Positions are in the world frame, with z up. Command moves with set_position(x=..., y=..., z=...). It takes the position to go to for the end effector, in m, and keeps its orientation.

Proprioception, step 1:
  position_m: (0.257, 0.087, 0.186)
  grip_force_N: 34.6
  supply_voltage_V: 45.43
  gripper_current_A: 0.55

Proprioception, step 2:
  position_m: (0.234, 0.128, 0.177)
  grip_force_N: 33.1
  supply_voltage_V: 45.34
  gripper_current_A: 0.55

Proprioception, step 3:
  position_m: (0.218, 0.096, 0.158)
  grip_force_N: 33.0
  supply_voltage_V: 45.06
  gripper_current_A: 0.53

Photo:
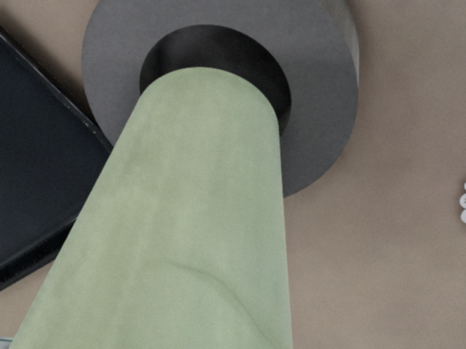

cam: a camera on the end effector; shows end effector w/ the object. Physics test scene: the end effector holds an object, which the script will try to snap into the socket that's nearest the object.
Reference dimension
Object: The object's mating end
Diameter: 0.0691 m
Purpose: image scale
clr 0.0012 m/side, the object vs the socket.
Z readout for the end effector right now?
0.158 m
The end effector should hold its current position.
set_position(x=0.218, y=0.096, z=0.158)
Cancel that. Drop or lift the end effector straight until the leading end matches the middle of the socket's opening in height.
set_position(x=0.218, y=0.096, z=0.152)
